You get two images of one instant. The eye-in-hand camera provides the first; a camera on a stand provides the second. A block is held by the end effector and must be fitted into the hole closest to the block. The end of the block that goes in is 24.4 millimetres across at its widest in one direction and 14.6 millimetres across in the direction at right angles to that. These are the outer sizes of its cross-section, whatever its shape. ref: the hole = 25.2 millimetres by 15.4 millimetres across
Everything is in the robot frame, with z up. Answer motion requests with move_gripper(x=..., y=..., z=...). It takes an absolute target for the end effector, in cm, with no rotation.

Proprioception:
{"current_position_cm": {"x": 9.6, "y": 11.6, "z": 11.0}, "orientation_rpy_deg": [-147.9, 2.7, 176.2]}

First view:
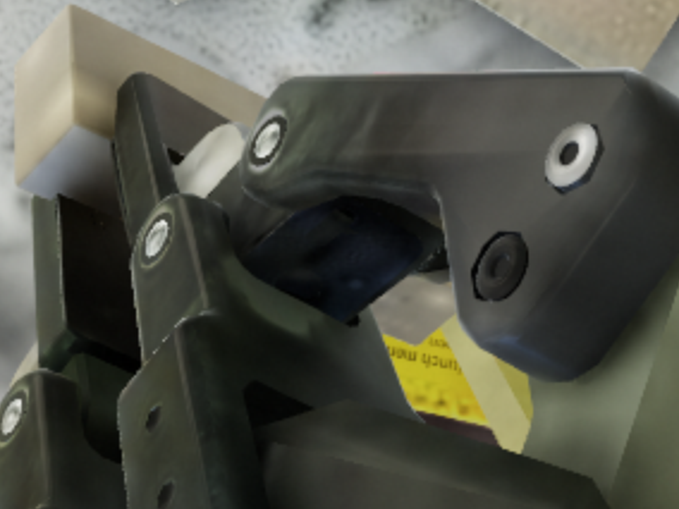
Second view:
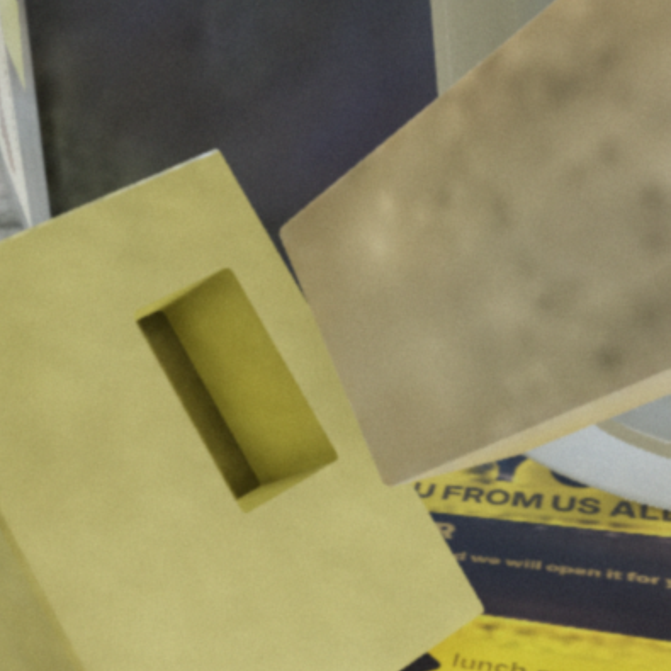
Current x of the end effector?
9.6 cm
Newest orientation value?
[-147.9, 2.7, 176.2]
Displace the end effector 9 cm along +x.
move_gripper(x=18.6, y=11.6, z=11.0)
